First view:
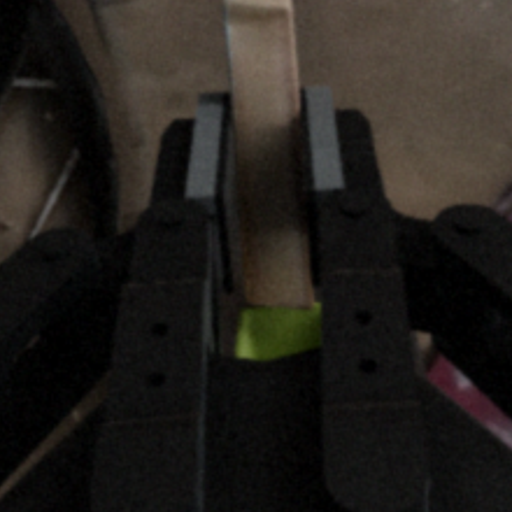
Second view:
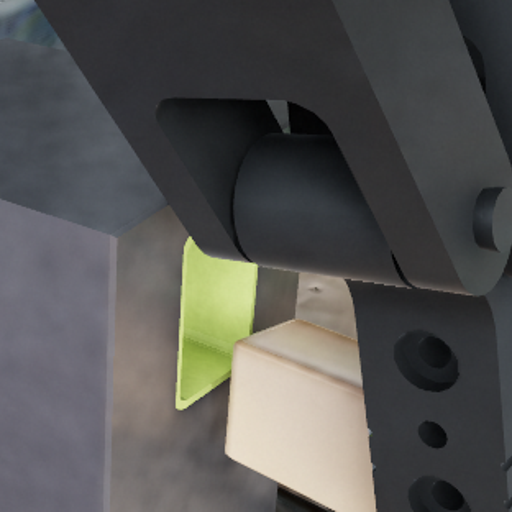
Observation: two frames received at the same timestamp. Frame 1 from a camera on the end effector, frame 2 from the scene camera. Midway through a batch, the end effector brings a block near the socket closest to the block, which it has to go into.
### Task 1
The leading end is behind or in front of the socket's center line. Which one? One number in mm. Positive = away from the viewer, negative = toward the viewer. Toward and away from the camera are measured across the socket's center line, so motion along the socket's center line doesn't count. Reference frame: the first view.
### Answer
10.6
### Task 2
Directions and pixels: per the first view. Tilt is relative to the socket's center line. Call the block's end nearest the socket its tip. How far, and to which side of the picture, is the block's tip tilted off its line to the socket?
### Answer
6° to the left
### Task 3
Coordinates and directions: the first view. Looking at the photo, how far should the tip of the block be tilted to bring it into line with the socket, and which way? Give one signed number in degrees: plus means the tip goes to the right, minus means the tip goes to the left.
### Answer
6°
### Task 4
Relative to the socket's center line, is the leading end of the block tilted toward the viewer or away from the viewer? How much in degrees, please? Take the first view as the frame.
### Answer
away, 1°
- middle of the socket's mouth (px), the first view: (287, 337)
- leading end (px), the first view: (281, 289)
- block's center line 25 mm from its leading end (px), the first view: (275, 183)
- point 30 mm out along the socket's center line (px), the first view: (264, 207)
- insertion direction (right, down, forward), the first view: [0.14, 0.94, 0.31]
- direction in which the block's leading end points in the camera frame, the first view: [0.04, 0.95, 0.32]
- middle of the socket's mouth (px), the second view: (220, 305)
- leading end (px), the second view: (252, 384)
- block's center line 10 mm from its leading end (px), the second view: (318, 413)
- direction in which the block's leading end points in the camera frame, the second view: [-0.72, -0.25, 0.65]
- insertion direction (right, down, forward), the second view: [-0.79, -0.23, 0.57]
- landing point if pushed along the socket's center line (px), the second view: (217, 370)
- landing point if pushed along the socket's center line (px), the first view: (285, 311)
